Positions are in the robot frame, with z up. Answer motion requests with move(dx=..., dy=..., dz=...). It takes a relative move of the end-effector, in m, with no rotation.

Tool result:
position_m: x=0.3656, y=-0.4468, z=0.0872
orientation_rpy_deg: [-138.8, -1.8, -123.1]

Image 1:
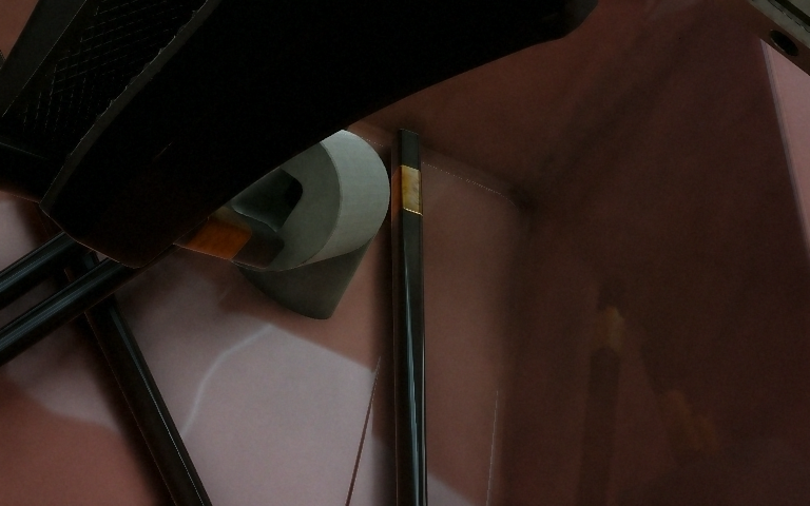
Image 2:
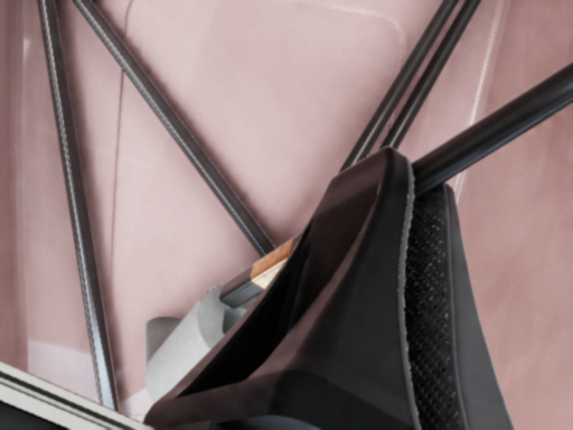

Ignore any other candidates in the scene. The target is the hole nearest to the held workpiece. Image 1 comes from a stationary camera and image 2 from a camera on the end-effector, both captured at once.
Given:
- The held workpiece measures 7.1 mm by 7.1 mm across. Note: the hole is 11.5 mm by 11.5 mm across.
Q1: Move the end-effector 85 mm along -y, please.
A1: move(dx=0.0000, dy=-0.0850, dz=0.0000)

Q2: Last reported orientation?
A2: [-138.8, -1.8, -123.1]
